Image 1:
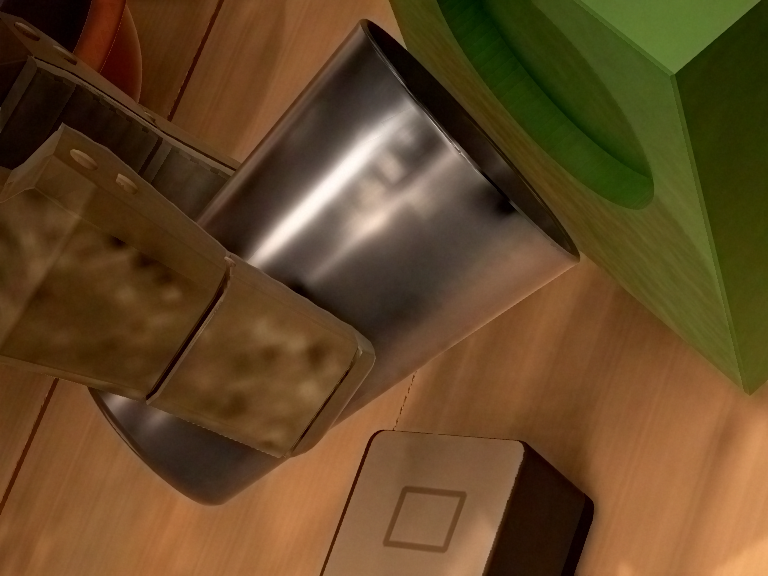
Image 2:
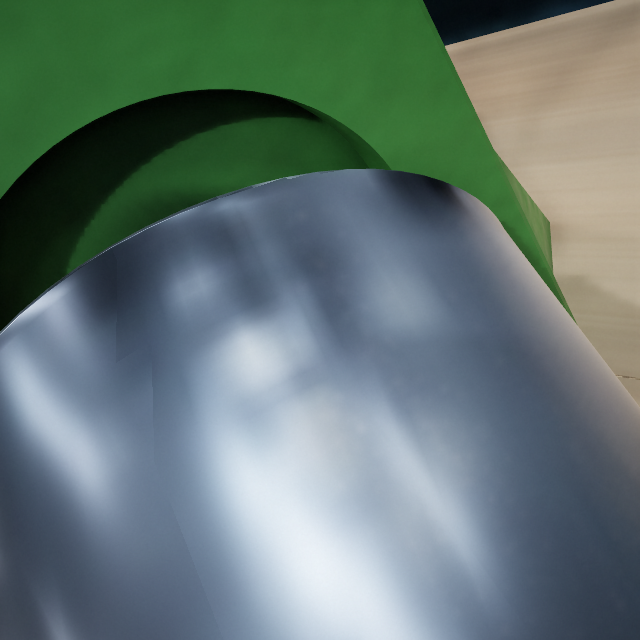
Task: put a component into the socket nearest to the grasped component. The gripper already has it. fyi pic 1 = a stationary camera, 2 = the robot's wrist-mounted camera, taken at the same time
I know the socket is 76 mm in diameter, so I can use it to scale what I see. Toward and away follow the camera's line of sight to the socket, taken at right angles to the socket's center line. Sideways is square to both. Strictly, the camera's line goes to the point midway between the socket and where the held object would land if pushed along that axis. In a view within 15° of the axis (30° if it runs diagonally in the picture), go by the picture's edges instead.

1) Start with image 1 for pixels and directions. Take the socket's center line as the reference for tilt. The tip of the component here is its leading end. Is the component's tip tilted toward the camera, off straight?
Yes.

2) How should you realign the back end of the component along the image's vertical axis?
Tilt it up

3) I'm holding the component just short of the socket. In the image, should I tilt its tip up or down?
Down

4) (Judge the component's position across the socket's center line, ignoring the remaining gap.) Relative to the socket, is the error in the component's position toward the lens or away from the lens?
Away from the lens

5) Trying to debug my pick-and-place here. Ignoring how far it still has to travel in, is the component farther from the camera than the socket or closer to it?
Farther

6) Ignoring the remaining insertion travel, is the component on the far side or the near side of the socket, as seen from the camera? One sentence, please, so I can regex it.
It is on the far side.
